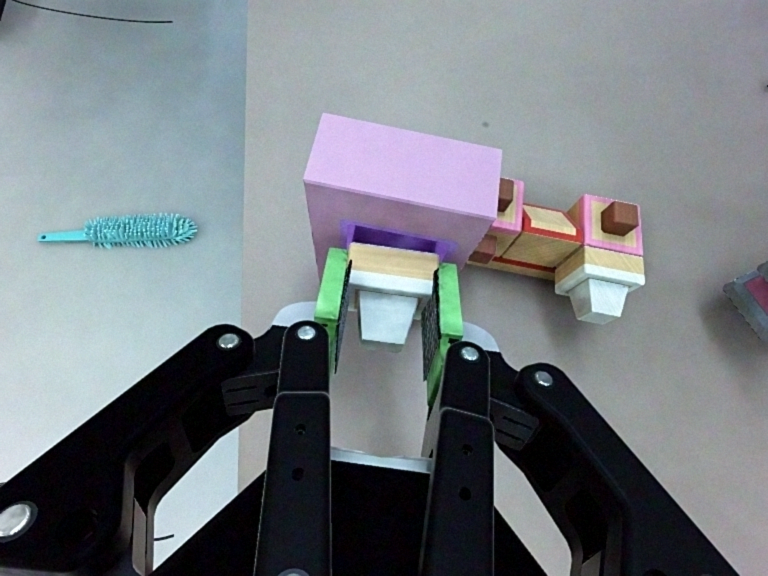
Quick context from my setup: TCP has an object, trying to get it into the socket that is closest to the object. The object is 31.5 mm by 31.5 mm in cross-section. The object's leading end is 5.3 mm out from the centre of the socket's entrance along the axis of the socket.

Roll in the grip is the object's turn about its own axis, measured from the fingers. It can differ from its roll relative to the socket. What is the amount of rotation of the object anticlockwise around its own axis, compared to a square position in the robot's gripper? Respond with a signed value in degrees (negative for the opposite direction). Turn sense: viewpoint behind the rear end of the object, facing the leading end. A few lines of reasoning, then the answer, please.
Across its leading end, its midline runs from (349, 259) to (431, 270)
Square in the fingers, that would run from (349, 259) to (431, 270)
So it's rolled about 0°
Answer: 0

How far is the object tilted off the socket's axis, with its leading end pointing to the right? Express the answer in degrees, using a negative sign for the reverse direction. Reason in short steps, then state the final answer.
Leading end at (390, 264)
30 mm back along its center line: (381, 341)
If it were straight, that would be at (376, 340)
The difference has a component of 5.2 px to the right
At about 2.82 px/mm, that's 5.2 / 2.82 = 1.8 mm
Its rear end leans asin(1.8 / 30) = 3° that way, so its leading end points to the left
Answer: -3

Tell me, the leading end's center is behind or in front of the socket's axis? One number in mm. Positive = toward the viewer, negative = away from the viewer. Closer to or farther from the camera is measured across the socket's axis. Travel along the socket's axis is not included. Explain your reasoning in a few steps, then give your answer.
Leading end at (390, 264), socket at (393, 256)
Gap along the axis ≈ 5.3 mm
Pushed straight in, it lands at (393, 252)
Its miss has a component of 3.8 px toward the viewer
Scale that way ≈ 1.13 px/mm
Offset = 3.8 / 1.13 = 3.4 mm
Answer: 3.4

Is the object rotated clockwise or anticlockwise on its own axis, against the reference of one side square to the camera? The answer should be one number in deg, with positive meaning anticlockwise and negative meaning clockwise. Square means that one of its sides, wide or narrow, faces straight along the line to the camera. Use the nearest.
-3

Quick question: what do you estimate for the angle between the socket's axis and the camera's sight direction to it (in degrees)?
64°

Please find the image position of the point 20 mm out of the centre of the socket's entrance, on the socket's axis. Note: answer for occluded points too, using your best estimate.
(384, 303)

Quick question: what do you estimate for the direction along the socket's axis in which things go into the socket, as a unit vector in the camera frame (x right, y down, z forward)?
[0.17, -0.92, 0.36]

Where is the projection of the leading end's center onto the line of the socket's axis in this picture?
(391, 268)

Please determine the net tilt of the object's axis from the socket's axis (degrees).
4°
